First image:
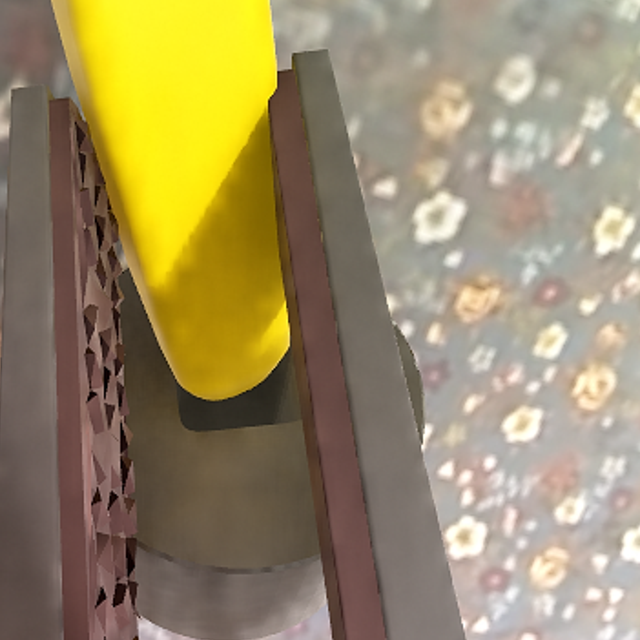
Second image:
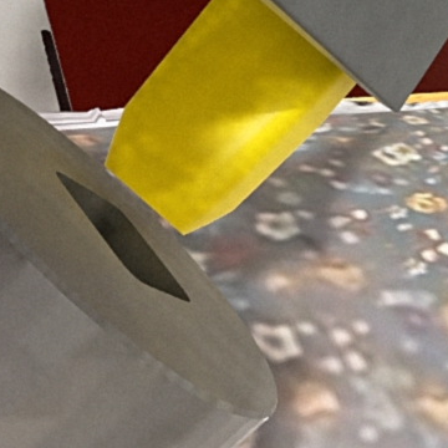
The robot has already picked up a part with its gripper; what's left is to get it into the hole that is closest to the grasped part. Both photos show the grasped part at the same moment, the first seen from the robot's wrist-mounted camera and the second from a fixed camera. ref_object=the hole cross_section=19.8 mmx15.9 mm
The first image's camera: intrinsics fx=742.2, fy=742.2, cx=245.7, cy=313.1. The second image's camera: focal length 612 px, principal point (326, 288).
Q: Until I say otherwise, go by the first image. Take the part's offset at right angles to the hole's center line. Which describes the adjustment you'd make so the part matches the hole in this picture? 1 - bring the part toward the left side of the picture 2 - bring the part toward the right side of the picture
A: 2
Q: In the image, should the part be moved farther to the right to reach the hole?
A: Yes
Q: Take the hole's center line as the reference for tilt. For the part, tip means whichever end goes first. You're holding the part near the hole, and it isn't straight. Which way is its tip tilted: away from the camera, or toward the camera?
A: toward
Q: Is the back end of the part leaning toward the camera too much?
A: No
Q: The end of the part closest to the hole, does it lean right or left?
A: It leans right.
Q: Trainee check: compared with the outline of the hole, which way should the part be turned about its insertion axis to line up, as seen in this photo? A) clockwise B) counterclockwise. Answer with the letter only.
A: A
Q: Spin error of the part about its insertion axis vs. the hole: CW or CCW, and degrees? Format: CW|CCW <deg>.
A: CCW 16
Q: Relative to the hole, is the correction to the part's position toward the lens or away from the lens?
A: Away from the lens
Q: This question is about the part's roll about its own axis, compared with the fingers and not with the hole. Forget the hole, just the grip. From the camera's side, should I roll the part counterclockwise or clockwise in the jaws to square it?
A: clockwise
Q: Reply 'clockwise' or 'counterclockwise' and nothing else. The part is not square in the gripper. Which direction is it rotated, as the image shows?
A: counterclockwise
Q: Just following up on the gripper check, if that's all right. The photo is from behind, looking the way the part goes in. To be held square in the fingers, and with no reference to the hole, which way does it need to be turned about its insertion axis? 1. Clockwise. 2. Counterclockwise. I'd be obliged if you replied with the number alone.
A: 1
